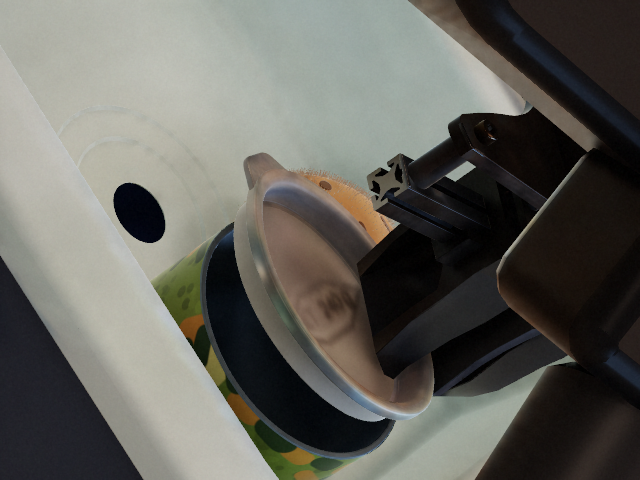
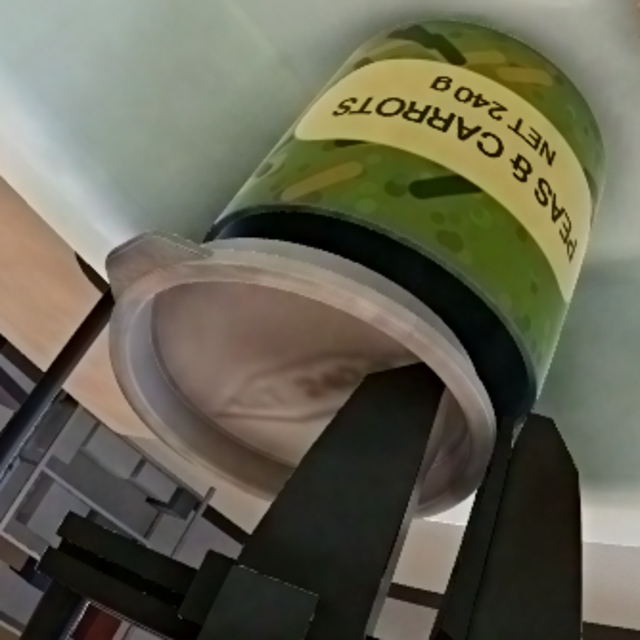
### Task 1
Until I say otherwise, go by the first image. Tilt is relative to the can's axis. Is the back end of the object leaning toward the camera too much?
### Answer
No

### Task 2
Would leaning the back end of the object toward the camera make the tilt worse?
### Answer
No

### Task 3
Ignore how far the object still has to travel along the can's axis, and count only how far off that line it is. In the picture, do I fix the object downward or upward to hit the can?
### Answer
Fix it downward in the picture.

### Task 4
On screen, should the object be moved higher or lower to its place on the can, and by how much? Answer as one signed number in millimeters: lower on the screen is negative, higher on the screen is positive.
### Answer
-3.5 mm

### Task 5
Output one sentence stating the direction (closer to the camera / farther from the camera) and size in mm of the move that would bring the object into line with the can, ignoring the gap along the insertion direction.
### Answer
Move it 3.6 mm farther from the camera.
